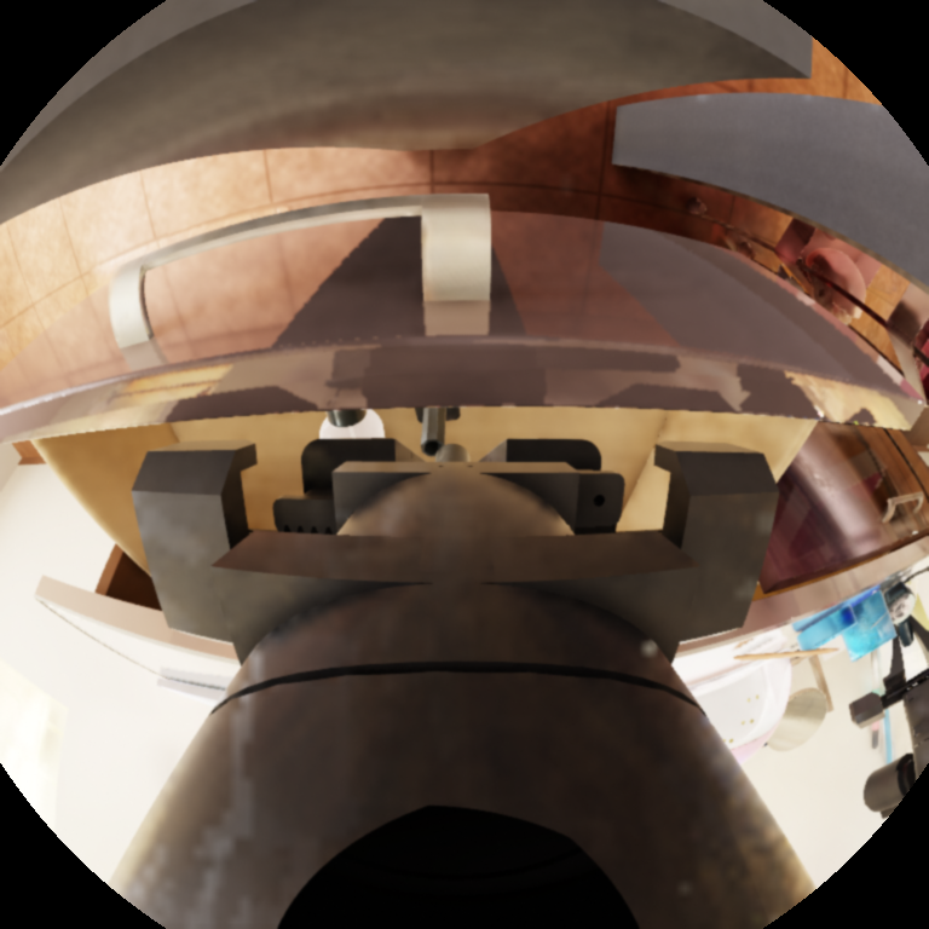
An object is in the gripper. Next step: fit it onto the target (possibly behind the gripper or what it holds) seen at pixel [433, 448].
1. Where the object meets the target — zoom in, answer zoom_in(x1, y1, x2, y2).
zoom_in(370, 400, 500, 530)
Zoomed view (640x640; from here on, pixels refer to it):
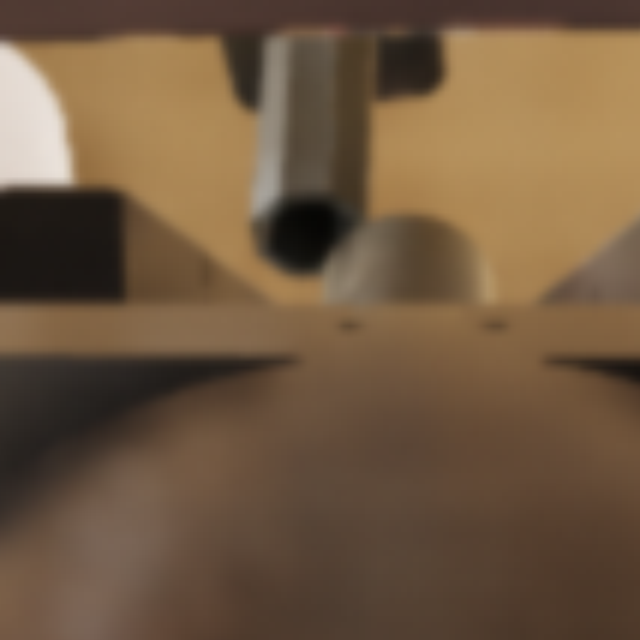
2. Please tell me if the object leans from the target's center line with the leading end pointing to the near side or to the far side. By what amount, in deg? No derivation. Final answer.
12° to the far side
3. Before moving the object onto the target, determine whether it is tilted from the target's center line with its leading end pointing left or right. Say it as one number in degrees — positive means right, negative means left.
1
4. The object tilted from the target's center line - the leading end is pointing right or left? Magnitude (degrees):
1° right
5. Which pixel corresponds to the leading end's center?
(407,286)
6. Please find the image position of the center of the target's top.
(311,236)
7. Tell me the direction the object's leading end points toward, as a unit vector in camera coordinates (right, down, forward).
[-0.02, -0.56, 0.83]
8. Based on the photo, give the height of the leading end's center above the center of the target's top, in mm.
7
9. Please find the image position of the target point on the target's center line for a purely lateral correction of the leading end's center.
(308,286)
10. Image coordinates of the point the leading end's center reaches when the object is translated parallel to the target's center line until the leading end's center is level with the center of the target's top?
(407,237)
